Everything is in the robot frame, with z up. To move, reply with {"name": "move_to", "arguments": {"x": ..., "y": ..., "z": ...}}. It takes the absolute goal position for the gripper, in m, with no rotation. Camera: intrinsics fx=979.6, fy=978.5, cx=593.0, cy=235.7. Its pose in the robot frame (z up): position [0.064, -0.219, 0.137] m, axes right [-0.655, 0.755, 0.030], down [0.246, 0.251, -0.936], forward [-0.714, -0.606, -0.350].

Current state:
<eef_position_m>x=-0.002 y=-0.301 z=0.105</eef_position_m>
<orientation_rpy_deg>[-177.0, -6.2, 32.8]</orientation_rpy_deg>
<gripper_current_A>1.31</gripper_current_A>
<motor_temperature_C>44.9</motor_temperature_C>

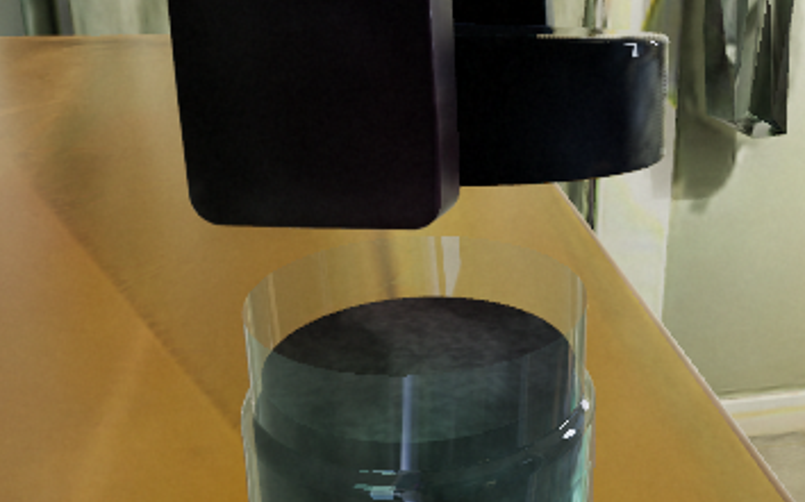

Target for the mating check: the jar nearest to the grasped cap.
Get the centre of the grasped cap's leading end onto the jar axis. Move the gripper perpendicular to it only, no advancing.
{"name": "move_to", "arguments": {"x": 0.001, "y": -0.305, "z": 0.105}}
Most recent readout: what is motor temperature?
44.9 C
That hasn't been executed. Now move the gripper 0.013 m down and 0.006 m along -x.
{"name": "move_to", "arguments": {"x": -0.008, "y": -0.301, "z": 0.092}}
